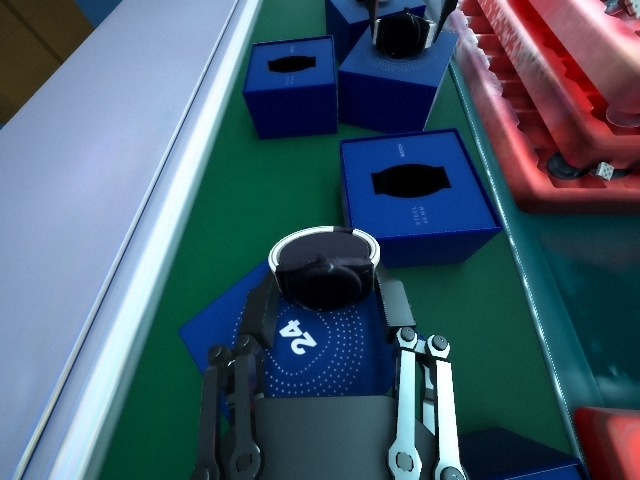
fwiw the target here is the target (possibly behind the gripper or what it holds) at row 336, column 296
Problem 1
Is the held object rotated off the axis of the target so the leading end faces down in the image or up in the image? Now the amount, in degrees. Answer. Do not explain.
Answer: down, 24°
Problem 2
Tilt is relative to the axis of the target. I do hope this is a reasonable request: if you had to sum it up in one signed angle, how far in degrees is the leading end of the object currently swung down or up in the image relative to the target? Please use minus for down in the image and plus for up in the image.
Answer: -24°
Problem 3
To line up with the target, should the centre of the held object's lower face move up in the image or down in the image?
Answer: down
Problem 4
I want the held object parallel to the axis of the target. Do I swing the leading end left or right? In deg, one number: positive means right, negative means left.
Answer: -2
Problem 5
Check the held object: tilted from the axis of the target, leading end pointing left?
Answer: no
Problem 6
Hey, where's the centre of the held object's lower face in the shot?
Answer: (328, 308)
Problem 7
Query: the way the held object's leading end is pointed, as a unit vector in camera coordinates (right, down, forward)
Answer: [0.11, 0.78, 0.62]
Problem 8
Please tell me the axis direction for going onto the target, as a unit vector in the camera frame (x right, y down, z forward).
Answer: [0.08, 0.45, 0.89]
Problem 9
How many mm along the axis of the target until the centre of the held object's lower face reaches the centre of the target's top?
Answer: Hard to tell from nearly end-on: probably 1 to 20 mm. A look from the side would settle it.
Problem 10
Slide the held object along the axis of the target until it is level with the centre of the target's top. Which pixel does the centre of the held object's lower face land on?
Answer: (329, 312)
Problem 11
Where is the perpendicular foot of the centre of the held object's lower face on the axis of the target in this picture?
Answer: (293, 334)
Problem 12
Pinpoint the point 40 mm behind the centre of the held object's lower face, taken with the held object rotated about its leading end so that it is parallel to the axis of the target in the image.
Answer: (324, 293)
